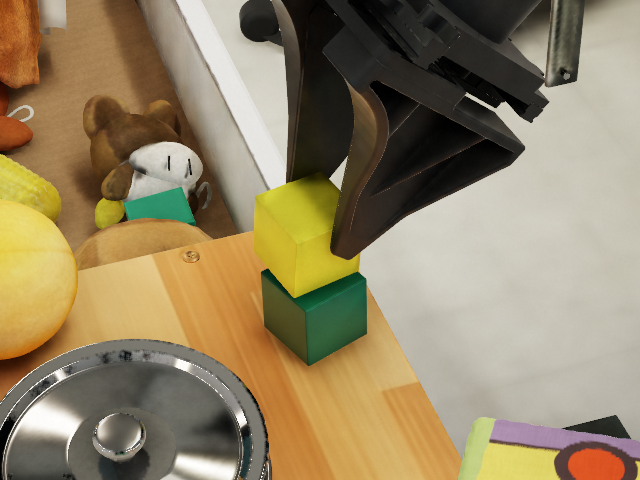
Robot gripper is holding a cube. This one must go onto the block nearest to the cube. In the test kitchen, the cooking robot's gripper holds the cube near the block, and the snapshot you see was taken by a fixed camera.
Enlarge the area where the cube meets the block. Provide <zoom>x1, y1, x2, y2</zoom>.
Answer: <zoom>200, 150, 420, 370</zoom>
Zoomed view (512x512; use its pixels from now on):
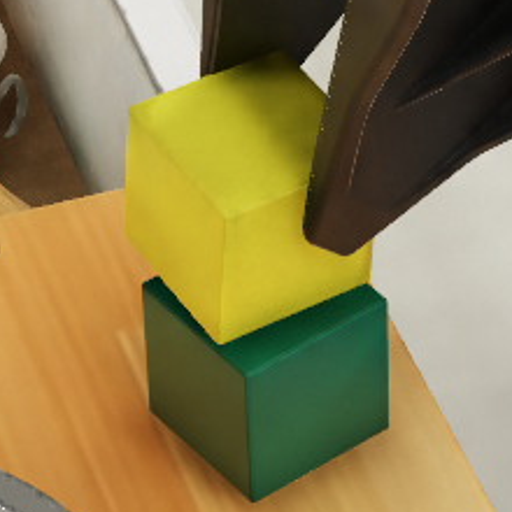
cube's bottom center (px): (246, 259)
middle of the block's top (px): (263, 290)
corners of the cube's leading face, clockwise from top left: (122, 235), (273, 173), (372, 282), (218, 348)
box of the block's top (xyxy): [137, 207, 390, 377]
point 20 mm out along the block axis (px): (260, 196)
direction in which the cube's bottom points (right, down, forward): [-0.05, 0.72, 0.69]
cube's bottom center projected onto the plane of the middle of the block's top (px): (247, 268)
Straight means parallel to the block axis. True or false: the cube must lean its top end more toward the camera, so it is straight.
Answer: False
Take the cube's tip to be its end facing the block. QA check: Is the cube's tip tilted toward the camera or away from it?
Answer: The tip is tilted 3° away from the camera.
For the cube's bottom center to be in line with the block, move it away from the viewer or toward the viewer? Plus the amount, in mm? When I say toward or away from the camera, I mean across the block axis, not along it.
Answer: 5.6 mm toward
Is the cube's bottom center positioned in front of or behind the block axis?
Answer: behind
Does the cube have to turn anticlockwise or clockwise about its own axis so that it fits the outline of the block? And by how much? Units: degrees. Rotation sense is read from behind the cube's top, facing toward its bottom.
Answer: 4° anticlockwise
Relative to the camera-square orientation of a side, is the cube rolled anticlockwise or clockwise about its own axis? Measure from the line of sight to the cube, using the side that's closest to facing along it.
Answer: anticlockwise
